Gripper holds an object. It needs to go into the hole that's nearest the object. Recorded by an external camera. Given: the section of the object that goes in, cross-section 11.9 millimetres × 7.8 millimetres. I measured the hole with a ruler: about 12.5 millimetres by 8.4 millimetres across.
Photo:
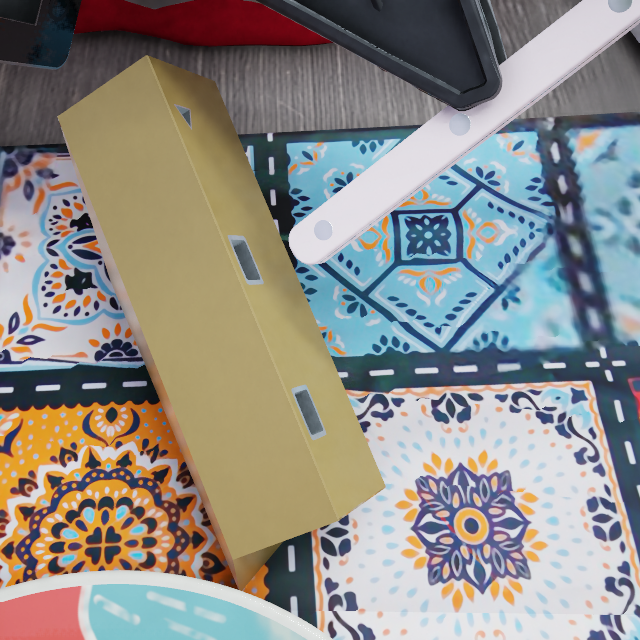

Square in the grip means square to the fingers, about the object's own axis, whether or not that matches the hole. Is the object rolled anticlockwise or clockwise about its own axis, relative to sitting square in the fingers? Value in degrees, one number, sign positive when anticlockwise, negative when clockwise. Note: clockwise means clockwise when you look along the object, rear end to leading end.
-4

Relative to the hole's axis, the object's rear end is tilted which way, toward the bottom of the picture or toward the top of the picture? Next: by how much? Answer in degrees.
9 degrees up

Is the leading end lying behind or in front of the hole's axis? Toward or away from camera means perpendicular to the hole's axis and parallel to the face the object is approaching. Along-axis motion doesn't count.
Behind

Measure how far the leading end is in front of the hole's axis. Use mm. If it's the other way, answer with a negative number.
-2.1

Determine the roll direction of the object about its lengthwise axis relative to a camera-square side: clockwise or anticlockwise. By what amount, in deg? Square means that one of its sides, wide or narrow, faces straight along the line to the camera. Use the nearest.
12 degrees clockwise

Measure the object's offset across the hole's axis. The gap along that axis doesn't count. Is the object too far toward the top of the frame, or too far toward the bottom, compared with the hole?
Too far toward the bottom

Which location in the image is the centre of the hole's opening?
[245, 259]

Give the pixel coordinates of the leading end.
[298, 253]

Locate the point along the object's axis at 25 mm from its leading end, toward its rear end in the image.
[367, 200]

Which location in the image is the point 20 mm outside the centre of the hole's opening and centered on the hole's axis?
[304, 228]

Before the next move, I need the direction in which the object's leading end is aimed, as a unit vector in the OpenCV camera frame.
[-0.75, 0.54, 0.37]

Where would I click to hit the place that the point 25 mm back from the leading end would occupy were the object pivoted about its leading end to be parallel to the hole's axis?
[374, 213]

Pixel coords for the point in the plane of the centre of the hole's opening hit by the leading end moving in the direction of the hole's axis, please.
[257, 274]

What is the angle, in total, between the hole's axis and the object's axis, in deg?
9
